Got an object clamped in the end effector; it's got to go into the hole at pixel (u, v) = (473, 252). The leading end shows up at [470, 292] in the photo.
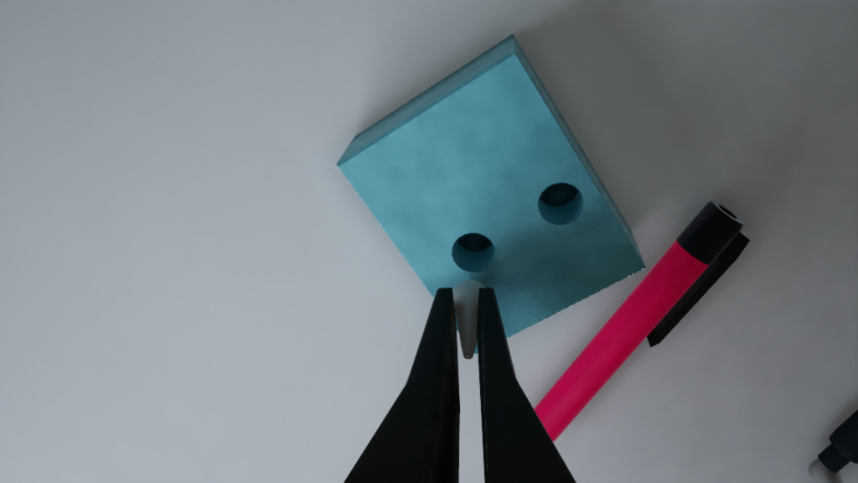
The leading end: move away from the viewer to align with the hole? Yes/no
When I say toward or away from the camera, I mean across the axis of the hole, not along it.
no
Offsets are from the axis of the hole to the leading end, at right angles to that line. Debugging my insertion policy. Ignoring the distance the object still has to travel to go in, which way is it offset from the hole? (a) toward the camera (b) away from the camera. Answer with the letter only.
b
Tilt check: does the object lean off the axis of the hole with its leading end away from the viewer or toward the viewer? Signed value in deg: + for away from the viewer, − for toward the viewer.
-15
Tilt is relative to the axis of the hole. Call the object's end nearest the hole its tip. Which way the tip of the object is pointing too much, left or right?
It points too much to the left.
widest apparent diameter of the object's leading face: 34 px
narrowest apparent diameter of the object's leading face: 25 px
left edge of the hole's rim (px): [451, 251]
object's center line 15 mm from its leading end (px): [468, 341]
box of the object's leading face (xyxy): [453, 280, 487, 304]
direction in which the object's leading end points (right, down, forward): [0.07, -0.63, 0.77]
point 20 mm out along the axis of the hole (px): [469, 294]
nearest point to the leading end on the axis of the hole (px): [472, 260]
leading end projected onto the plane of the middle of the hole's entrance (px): [470, 284]
